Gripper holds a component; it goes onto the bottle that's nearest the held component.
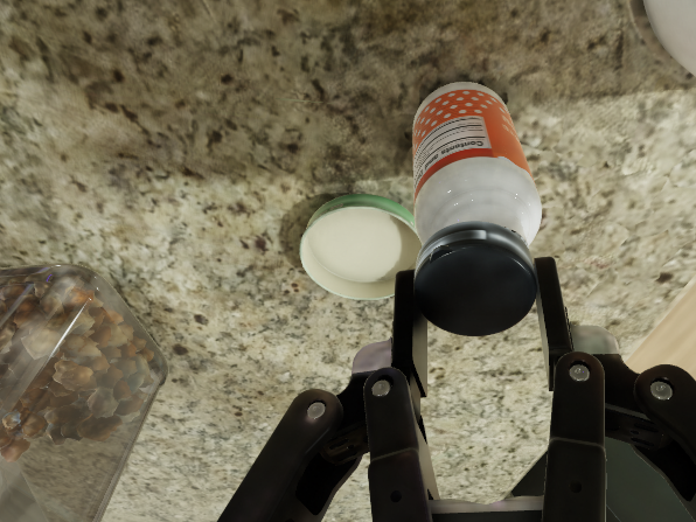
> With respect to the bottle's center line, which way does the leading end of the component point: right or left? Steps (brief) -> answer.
Leading end at (473, 268)
10 mm back along its center line: (474, 287)
If it were straight, that would be at (477, 289)
The difference has a component of 2.3 px left
At about 3.04 px/mm, that's 2.3 / 3.04 = 0.8 mm
Its rear end leans asin(0.8 / 10) = 5° that way, so its leading end points right
=> Right
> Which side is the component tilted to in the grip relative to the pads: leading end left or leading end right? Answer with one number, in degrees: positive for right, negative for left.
0
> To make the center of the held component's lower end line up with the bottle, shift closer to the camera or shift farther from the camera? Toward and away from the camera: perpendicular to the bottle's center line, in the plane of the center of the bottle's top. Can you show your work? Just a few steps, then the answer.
Leading end at (473, 268), bottle at (485, 259)
Gap along the axis ≈ 5.8 mm
Pushed straight on, it lands at (472, 257)
Its miss has a component of 4.6 px closer to the camera
Scale that way ≈ 2.07 px/mm
Offset = 4.6 / 2.07 = 2.2 mm
=> Farther
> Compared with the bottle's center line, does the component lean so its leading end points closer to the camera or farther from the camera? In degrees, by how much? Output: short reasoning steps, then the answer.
Leading end at (473, 268)
10 mm back along its center line: (474, 287)
If it were straight, that would be at (477, 289)
The difference has a component of 1.7 px closer to the camera
At about 2.12 px/mm, that's 1.7 / 2.12 = 0.8 mm
Its rear end leans asin(0.8 / 10) = 5° that way, so its leading end points farther from the camera
=> Farther, 5°
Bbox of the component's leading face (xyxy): [416, 220, 532, 310]
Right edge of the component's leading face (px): (532, 261)
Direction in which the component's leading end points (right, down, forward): [0.04, -0.60, 0.80]
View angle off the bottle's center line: 43°
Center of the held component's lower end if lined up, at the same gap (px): (487, 271)
